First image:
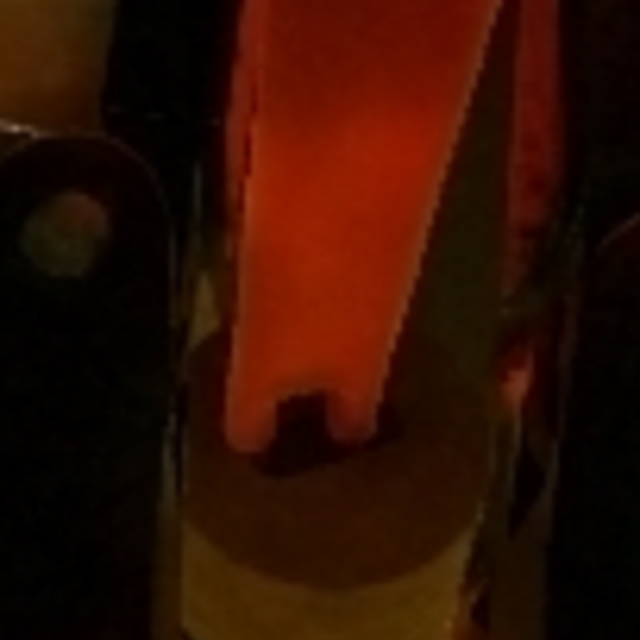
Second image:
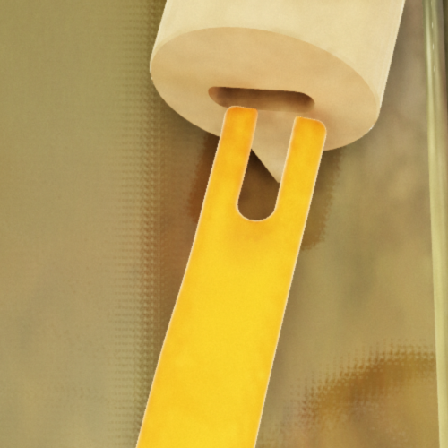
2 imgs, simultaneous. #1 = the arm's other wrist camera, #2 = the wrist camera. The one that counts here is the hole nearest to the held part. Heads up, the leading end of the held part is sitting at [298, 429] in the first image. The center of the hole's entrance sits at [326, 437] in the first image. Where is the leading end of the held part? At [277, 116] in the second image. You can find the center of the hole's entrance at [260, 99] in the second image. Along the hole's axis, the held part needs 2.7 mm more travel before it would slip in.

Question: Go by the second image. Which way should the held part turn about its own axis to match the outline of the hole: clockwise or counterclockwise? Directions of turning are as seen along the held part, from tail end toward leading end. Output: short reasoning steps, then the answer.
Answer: Across its leading end, its midline runs from [228, 107] to [327, 125]
Matched to the hole, that would run from [229, 115] to [327, 118]
So it's rolled about 14° clockwise
So: counterclockwise

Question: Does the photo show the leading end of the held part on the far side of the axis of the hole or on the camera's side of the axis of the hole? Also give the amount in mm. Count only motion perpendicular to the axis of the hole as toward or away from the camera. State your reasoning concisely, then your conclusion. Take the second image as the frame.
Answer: The second image: leading end at [277, 116], hole at [260, 99]
The first image: leading end at [298, 429], hole at [326, 437]
Let g be the gap along the axis, d the offset away from the second image's camera, and s the offset to the right in the second image
s ≈ 4.1 mm
In the second image it looks 2.4 mm out along the axis: 0.89 g + 0.47 d - 0.01 s = 2.4
In the first image it looks 0.6 mm out along the axis: 0.45 g + 0.88 d - 0.16 s = 0.6
Solving: g = 2.7 mm, d = 0.0 mm
So: 0.0 mm

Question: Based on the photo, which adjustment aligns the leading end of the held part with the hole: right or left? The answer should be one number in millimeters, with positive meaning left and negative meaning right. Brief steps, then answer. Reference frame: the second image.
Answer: Leading end at [277, 116], hole at [260, 99]
Gap along the axis ≈ 2.7 mm
Pushed straight in, it lands at [280, 104]
Its miss has a component of 19.9 px right
Scale that way ≈ 4.88 px/mm
Offset = 19.9 / 4.88 = 4.1 mm
So: 4.1

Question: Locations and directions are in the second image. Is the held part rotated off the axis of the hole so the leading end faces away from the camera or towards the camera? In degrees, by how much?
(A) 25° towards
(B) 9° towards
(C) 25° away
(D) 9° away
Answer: D

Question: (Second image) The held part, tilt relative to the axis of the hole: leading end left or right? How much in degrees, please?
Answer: 0°
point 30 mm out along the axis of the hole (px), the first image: [339, 333]
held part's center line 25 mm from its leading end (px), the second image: [250, 224]
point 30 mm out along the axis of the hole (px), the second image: [225, 238]
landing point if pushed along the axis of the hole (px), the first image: [297, 437]
